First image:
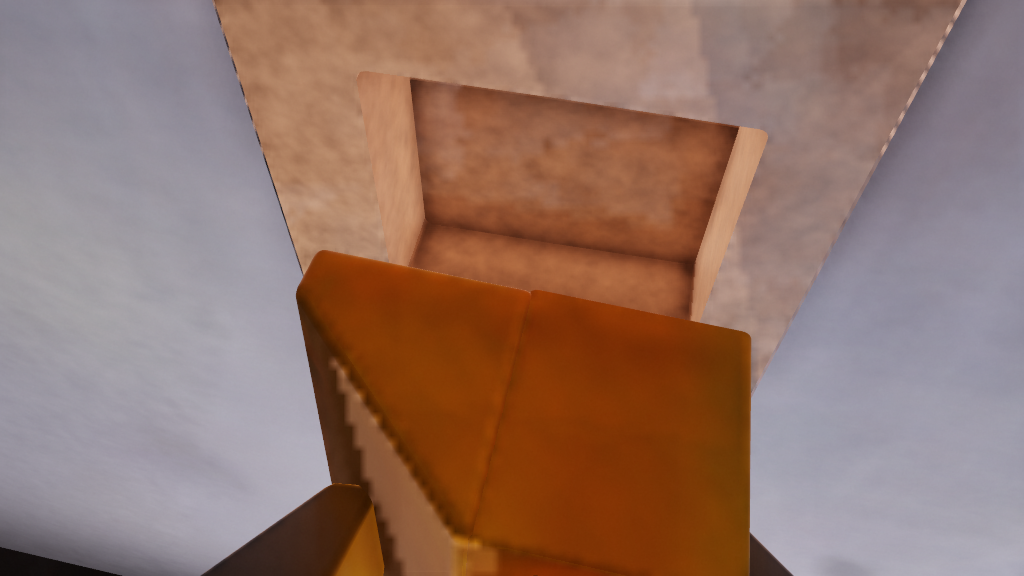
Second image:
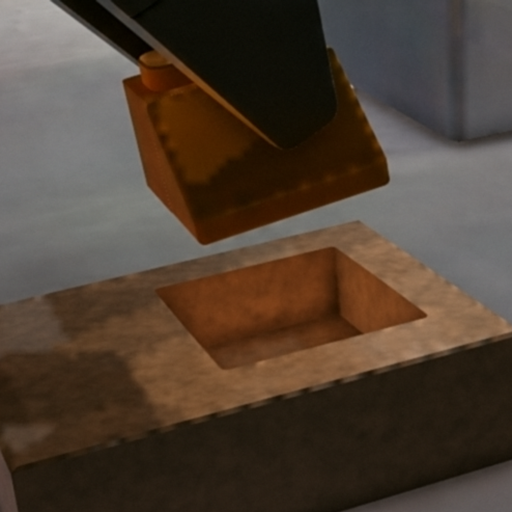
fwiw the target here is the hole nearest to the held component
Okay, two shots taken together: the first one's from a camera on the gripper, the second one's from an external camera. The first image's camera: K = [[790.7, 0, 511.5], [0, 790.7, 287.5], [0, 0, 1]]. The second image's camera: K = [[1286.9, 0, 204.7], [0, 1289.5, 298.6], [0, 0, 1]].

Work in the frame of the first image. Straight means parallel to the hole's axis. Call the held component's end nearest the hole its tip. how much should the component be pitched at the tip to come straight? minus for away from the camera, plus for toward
+6.5°

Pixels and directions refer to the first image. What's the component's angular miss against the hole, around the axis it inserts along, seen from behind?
2.2 degrees clockwise

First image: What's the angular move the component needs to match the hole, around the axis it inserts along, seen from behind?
2.2 degrees counterclockwise

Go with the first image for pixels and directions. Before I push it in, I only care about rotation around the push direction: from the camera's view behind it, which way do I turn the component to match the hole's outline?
Counterclockwise

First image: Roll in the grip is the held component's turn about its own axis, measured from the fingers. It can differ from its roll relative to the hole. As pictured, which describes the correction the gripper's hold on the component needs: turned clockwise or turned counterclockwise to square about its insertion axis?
It needs to be turned counterclockwise.

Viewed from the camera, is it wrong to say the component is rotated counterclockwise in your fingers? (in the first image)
Yes

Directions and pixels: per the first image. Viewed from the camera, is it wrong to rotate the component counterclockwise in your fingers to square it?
No

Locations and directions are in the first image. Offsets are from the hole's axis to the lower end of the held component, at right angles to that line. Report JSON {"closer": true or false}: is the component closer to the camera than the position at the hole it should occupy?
{"closer": true}

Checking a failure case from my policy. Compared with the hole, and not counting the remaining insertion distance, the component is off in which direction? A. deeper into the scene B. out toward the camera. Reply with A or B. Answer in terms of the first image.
B
